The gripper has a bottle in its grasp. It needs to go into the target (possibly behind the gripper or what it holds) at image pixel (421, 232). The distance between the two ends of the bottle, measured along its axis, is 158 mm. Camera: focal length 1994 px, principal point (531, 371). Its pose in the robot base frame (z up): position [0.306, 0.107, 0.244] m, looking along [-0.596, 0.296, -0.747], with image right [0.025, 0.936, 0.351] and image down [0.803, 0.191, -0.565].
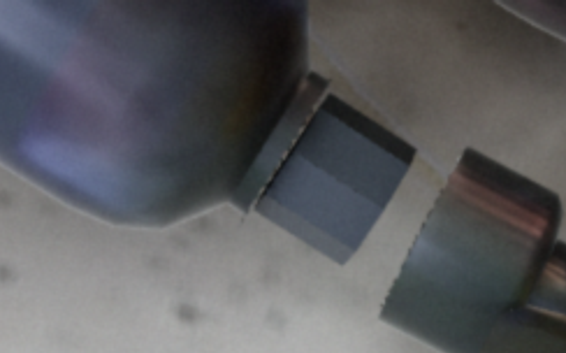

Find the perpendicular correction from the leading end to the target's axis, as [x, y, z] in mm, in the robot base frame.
[0.6, -0.2, 0.1]
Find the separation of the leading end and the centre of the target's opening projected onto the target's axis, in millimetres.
7
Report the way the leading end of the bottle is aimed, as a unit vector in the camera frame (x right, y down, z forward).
[0.83, 0.53, 0.17]
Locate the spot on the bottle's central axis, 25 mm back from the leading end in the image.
(237, 117)
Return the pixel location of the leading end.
(379, 207)
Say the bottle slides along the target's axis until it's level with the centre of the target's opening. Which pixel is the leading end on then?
(422, 230)
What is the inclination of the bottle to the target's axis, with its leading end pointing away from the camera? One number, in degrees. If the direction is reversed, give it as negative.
6
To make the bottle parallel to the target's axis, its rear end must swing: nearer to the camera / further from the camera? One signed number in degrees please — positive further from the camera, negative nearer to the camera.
6
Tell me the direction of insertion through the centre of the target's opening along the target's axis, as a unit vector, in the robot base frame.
[0.35, 0.94, 0.00]
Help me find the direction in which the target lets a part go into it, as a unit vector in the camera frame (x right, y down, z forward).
[0.88, 0.46, 0.07]
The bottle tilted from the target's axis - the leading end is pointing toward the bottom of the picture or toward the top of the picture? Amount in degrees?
5° down
